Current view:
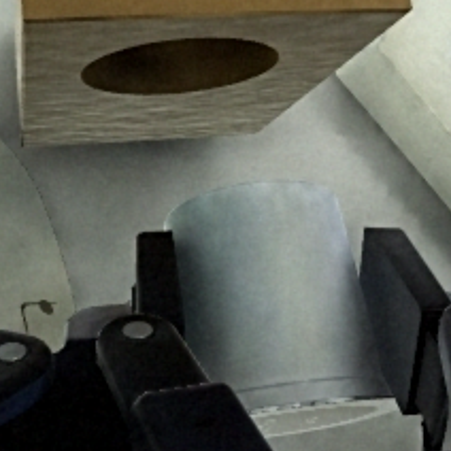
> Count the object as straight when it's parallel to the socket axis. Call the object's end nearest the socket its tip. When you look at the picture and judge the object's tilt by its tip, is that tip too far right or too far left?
The tip is too far left.
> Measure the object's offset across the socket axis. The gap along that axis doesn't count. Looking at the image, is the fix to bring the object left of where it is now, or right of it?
The fix is to bring it left.
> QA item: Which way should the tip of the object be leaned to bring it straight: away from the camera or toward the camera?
The tip should be leaned 14.7° toward the camera.
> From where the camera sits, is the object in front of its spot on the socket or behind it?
behind
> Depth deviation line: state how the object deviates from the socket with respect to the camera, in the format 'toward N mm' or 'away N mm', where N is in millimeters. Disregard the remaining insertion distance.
away 3.1 mm
